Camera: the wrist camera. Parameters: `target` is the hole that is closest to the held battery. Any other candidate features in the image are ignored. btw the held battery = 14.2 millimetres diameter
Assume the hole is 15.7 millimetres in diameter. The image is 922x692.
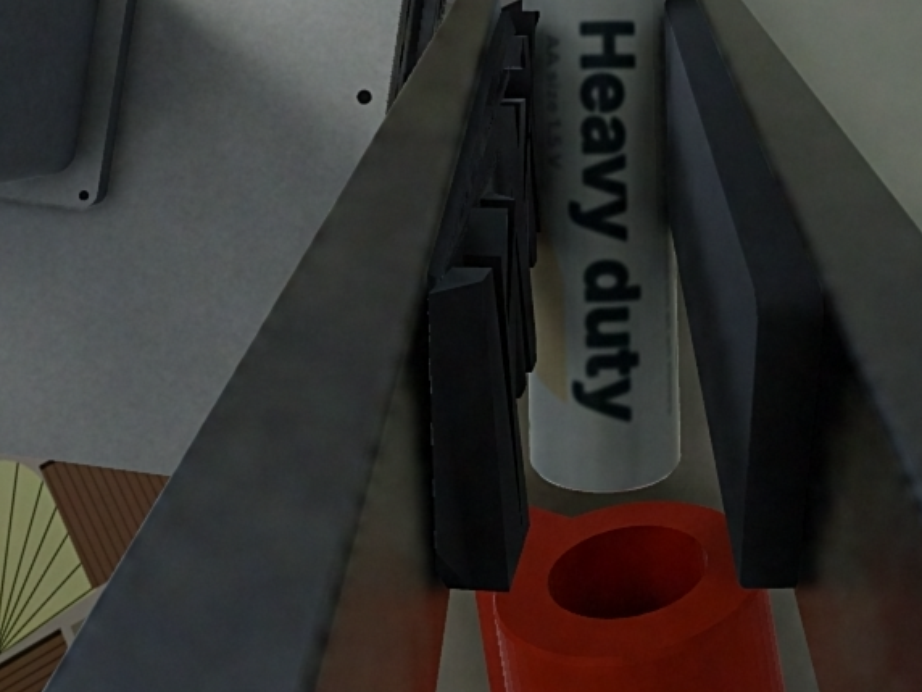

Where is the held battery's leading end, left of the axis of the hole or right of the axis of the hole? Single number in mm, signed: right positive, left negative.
-0.5
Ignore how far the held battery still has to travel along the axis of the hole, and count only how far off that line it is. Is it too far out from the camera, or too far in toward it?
Too far in toward the camera, 2.7 mm.
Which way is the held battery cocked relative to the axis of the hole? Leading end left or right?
left
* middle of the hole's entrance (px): (627, 568)
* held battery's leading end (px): (605, 464)
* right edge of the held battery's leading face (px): (679, 461)
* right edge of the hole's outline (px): (706, 552)
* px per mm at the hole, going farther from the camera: 5.6
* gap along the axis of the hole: 11.3 mm
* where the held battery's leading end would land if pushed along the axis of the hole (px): (624, 584)
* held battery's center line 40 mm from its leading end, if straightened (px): (538, 47)
